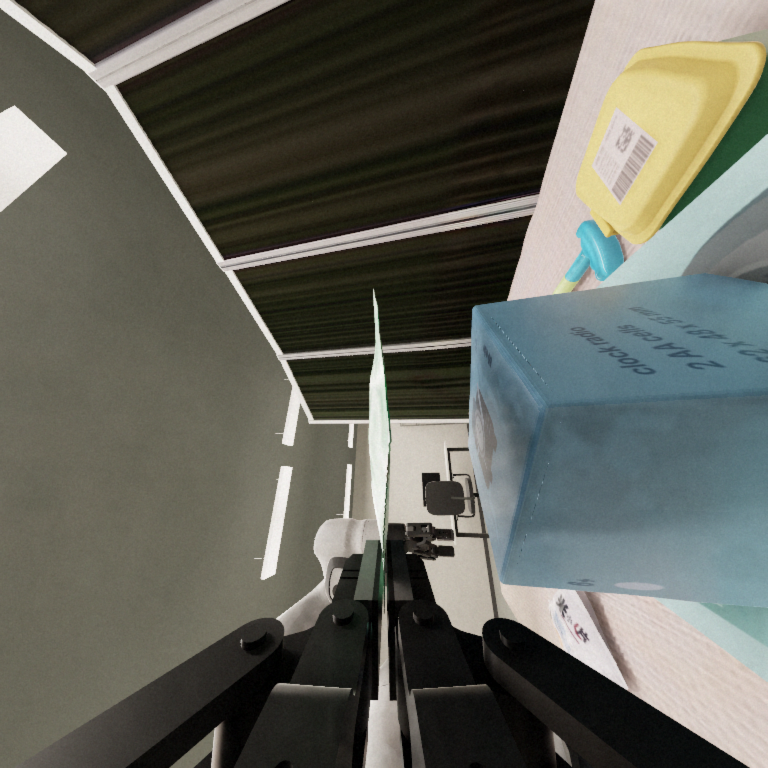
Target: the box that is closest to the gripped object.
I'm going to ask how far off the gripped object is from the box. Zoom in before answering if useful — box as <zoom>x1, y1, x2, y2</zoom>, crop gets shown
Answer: <zoom>170, 150, 630, 610</zoom>
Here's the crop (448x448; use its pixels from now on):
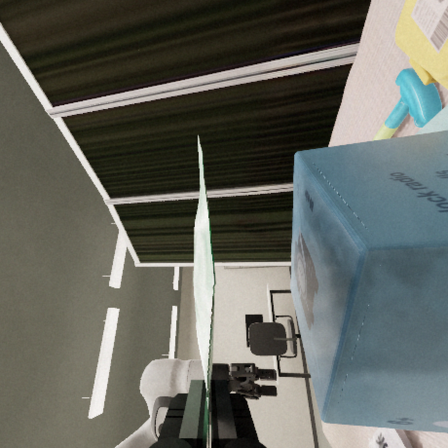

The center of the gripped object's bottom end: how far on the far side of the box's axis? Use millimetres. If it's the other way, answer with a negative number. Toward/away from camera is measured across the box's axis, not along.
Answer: 0.9

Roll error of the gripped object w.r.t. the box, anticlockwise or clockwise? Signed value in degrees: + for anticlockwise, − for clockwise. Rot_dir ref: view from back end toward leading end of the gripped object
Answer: -1

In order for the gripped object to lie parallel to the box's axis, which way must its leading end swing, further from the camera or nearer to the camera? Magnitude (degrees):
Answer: Nearer, 14°

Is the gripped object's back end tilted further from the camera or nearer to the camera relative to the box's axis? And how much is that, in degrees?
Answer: Nearer, 14°

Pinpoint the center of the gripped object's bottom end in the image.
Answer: (210,282)

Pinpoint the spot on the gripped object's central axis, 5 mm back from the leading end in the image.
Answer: (199,282)

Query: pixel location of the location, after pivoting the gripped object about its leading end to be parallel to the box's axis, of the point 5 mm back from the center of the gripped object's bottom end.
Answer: (199,282)

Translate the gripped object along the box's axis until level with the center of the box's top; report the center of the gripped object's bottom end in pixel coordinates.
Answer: (305,279)
